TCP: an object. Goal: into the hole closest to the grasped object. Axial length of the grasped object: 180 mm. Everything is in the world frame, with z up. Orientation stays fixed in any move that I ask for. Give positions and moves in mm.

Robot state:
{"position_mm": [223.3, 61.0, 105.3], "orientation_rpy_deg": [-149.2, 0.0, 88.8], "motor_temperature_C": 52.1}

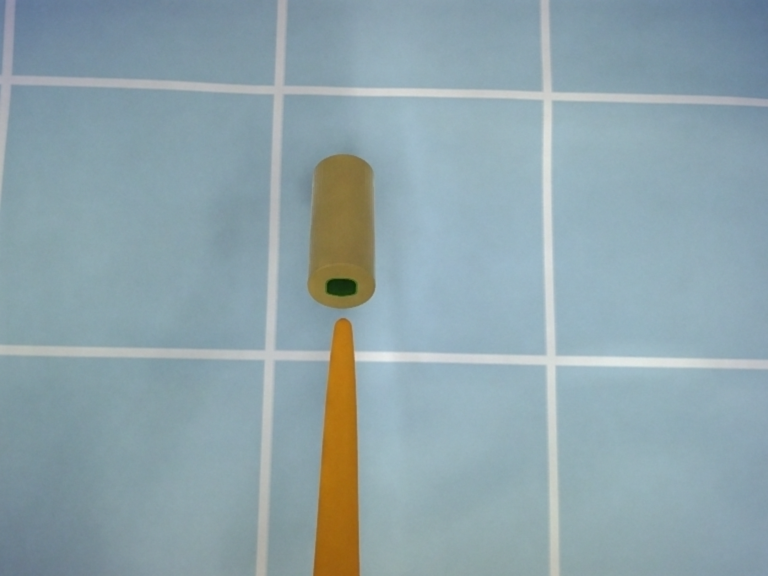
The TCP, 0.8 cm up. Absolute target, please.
[223.3, 61.0, 113.3]
